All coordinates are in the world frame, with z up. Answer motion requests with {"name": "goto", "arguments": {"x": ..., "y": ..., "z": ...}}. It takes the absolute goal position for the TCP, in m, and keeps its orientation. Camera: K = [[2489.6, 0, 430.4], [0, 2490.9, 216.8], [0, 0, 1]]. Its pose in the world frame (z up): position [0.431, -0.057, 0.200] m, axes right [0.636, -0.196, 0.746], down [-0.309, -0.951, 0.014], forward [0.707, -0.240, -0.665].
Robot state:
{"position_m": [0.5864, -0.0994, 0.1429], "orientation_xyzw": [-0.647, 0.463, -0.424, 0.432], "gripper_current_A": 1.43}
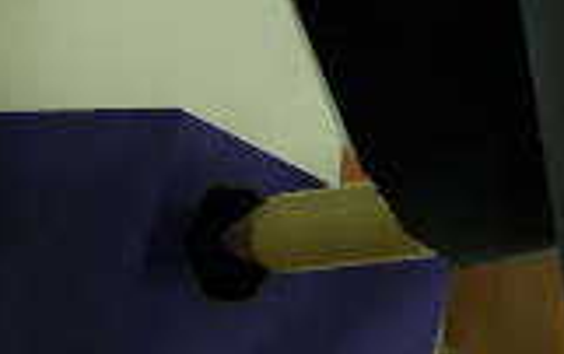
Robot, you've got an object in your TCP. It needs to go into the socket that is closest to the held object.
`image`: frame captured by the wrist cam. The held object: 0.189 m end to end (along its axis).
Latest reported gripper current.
1.43 A
